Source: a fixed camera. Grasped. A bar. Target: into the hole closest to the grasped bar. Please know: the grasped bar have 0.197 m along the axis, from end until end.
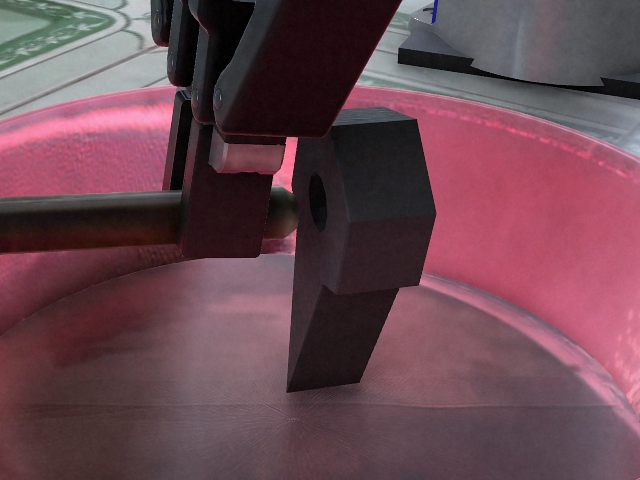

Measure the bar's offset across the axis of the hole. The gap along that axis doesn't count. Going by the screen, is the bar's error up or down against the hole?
The error is down on the screen.

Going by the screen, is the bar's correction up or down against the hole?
The correction is up on the screen.

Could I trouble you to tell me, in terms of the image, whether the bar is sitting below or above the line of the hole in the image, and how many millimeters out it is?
Below, 2 mm

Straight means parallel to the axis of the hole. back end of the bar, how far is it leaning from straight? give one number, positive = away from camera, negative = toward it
-3°

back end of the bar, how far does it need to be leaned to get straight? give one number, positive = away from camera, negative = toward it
+3°

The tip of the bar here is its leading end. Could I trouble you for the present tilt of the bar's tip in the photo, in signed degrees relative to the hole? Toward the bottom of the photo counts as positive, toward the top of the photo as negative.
+3°

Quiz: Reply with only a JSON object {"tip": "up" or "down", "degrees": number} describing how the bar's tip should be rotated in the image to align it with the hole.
{"tip": "up", "degrees": 3}

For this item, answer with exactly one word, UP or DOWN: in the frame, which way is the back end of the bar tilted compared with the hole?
UP
